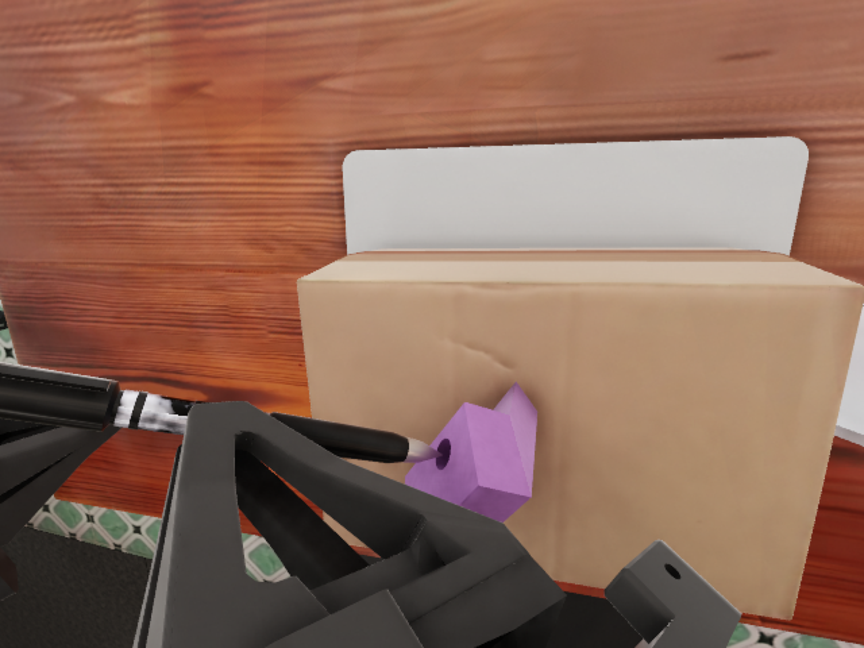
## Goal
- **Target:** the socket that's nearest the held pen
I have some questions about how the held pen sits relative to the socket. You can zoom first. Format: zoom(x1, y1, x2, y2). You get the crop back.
zoom(350, 380, 500, 530)
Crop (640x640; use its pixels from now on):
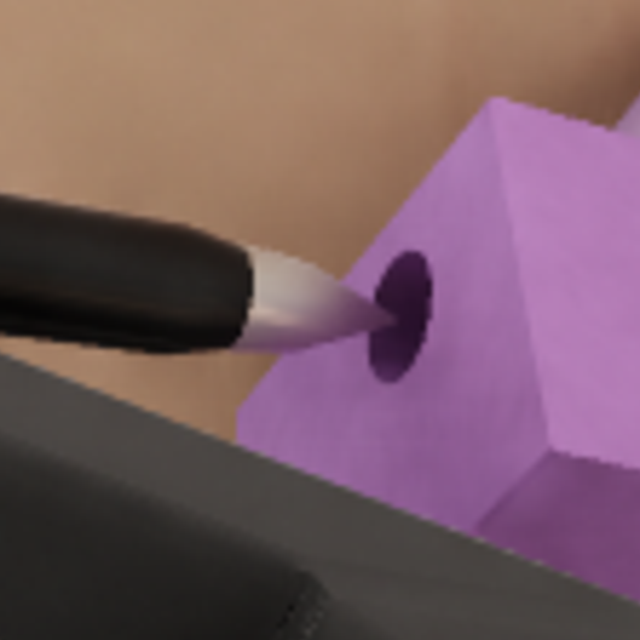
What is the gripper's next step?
Swing the held pen's rear end 4° up in the image and 4° away from the camera, pivoting on its leading end. Shift the held pen 4 mm away from the camera. Then push it straight in.
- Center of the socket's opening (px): (398, 316)
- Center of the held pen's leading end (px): (401, 321)
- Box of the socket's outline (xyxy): [366, 249, 432, 384]
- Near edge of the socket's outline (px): (428, 323)
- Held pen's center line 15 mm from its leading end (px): (229, 296)
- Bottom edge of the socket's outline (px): (383, 384)
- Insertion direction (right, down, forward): [0.88, 0.31, 0.35]
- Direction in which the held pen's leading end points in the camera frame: [0.87, 0.25, 0.44]
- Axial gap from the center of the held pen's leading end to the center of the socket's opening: 2 mm
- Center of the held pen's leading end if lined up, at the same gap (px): (381, 311)
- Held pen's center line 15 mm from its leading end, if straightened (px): (226, 279)
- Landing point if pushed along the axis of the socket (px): (418, 325)
